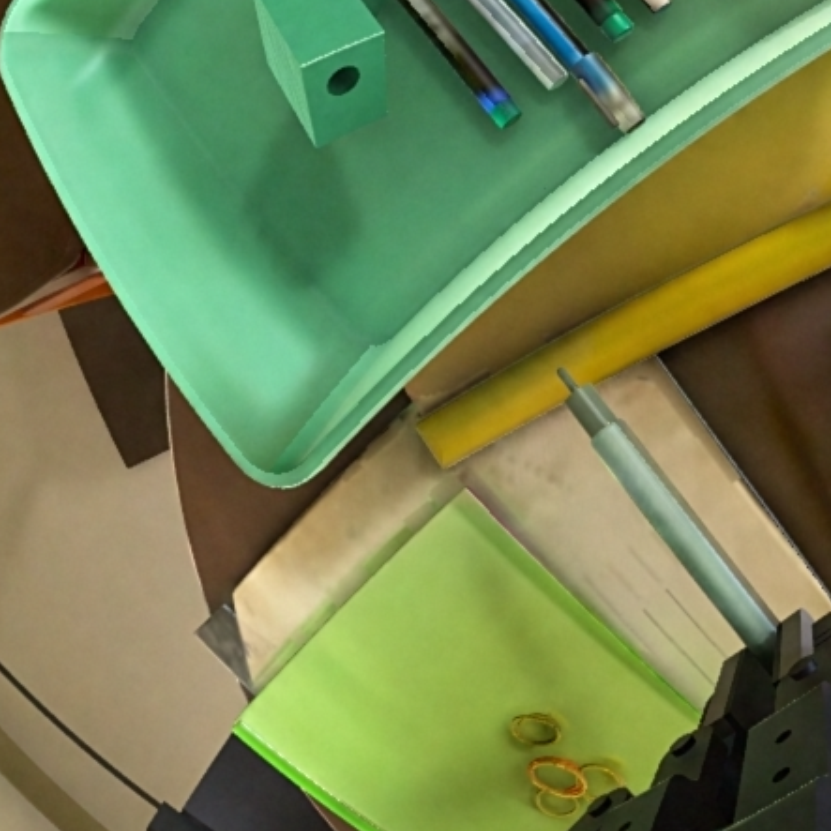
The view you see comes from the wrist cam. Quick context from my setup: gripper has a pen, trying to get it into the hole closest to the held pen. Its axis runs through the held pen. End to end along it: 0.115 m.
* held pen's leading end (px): (558, 368)
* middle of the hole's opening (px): (343, 81)
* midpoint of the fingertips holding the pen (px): (790, 677)
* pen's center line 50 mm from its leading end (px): (691, 542)
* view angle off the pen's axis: 74°
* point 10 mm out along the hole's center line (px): (357, 102)
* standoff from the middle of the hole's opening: 10.15 cm
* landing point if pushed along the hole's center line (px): (364, 88)

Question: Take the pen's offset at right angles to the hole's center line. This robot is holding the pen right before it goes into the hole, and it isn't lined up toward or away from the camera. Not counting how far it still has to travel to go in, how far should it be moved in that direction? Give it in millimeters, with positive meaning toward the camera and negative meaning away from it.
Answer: +7.9 mm

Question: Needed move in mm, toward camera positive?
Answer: 7.9 mm

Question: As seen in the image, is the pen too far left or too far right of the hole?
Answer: Too far right

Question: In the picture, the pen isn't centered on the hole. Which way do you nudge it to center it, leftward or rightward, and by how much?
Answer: Leftward, 3.6 mm

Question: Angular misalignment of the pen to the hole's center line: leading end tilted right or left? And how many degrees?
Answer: left, 1°

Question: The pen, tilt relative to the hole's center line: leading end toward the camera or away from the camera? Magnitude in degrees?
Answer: away, 3°

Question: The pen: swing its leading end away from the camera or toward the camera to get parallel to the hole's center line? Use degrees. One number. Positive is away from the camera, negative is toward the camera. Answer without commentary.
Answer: -3
